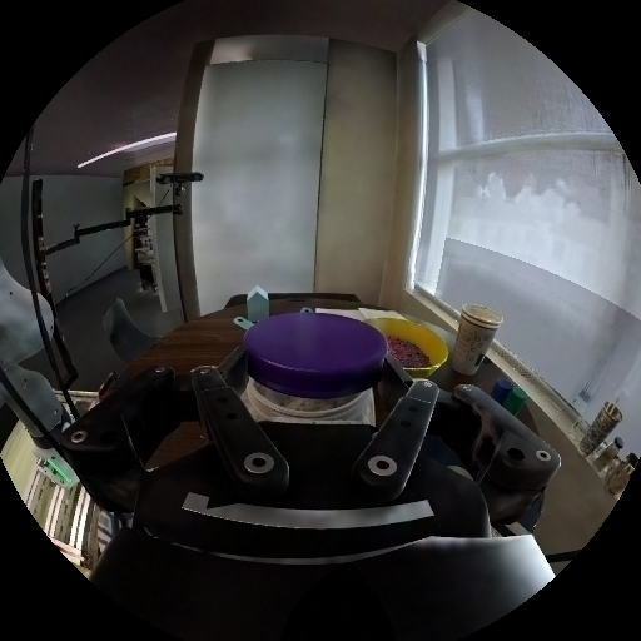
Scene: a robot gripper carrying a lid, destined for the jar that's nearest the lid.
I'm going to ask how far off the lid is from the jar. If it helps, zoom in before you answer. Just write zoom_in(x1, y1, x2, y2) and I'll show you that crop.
zoom_in(180, 250, 450, 520)
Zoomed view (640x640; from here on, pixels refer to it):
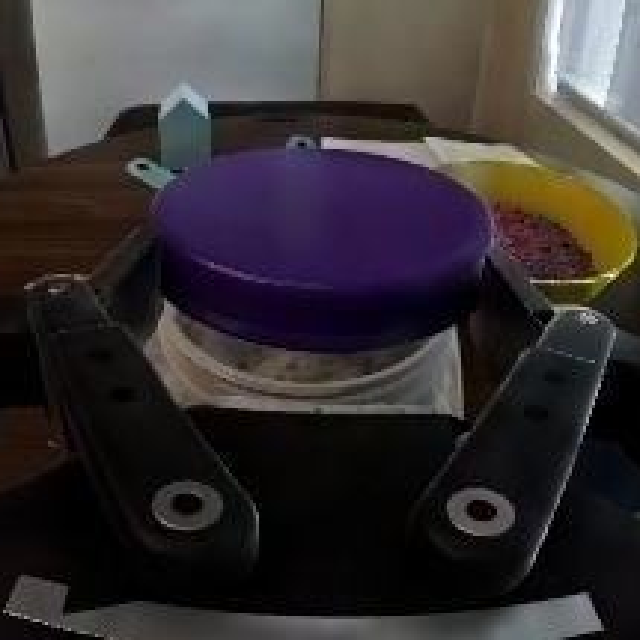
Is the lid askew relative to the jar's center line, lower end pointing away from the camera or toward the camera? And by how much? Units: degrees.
6 degrees toward
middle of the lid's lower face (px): (320, 246)
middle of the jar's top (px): (307, 276)
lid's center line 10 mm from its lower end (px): (322, 213)
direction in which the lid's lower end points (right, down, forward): [-0.06, 0.94, 0.33]
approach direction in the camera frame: [-0.06, 0.90, 0.42]
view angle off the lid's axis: 62 degrees
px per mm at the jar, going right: 3.4
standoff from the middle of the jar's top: 12 mm
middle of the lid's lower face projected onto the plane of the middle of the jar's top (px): (318, 282)
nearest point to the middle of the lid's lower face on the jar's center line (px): (309, 240)
